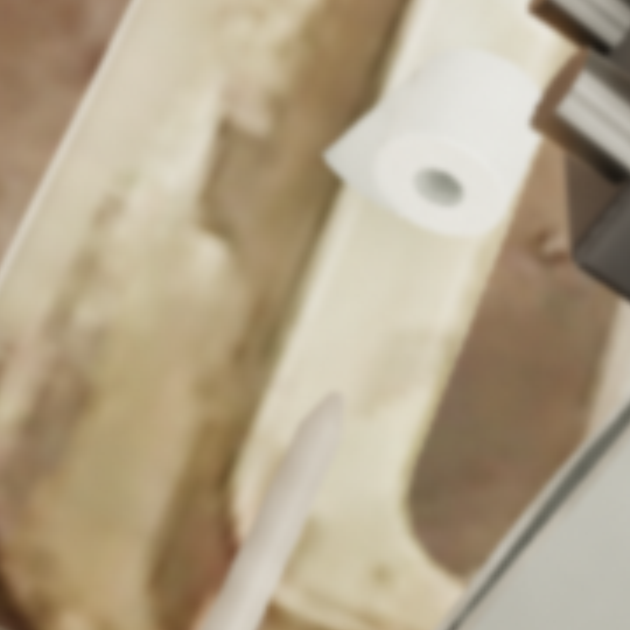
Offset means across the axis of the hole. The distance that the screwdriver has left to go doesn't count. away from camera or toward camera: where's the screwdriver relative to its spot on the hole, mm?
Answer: toward camera, 3.5 mm

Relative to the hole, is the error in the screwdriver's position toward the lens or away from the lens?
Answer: Toward the lens

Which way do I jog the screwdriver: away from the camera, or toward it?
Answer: away
